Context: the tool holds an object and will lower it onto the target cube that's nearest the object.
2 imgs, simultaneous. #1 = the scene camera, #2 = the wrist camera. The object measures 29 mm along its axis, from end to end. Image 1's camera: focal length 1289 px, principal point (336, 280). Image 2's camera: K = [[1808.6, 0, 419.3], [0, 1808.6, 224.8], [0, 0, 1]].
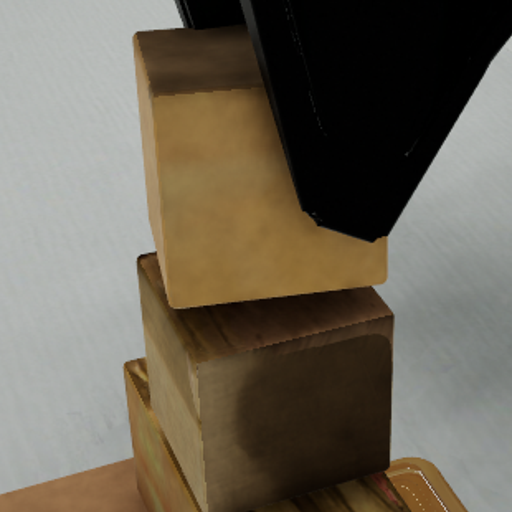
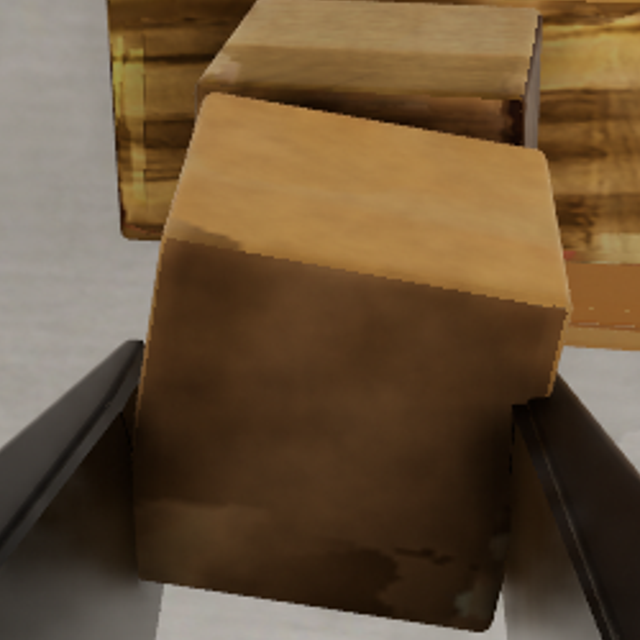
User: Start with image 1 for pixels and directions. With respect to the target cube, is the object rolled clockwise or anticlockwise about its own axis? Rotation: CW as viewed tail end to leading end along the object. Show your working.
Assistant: Across its leading end, its midline runs from (158, 264) to (363, 241)
Matched to the target cube, that would run from (162, 272) to (357, 234)
So it's rolled about 10° clockwise
=> Clockwise
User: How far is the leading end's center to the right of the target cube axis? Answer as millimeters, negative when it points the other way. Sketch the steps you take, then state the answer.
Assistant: Leading end at (262, 252), target cube at (260, 281)
Gap along the axis ≈ 4.7 mm
Pushed straight on, it lands at (263, 281)
Its miss has a component of 2.9 px to the right
Scale that way ≈ 7.07 px/mm
Offset = 2.9 / 7.07 = 0.4 mm
=> 0.4
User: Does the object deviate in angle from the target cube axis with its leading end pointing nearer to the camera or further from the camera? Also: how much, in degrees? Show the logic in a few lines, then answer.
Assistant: If it were straight, the object would be seen about 58° from end-on
It's seen about 65° from end-on
Its tail end leans 65 - 58 = 7° further from the camera, so its leading end points nearer to the camera
=> Nearer, 7 degrees
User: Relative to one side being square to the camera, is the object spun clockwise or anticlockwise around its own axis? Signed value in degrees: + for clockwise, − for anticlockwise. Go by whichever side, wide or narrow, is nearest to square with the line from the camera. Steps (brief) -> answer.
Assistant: Across its leading end, its midline runs from (158, 264) to (363, 241)
Square to the camera, that would run from (158, 257) to (365, 248)
So it's rolled about 9° anticlockwise
=> -9
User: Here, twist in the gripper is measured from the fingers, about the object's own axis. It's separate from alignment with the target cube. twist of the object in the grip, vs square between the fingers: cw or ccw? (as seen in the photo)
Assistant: cw
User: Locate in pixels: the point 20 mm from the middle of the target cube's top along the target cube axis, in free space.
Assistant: (254, 156)
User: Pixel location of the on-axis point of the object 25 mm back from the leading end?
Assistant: (254, 80)
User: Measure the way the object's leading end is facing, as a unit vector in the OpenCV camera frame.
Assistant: [0.02, 0.89, 0.45]
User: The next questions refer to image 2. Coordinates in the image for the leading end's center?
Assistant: (348, 271)
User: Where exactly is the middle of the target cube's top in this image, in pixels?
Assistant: (357, 245)
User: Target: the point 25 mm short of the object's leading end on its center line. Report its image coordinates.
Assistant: (336, 419)
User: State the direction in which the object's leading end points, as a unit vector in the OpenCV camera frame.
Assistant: [0.00, -0.42, 0.91]
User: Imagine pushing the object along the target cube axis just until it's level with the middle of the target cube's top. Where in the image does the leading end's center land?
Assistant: (355, 249)
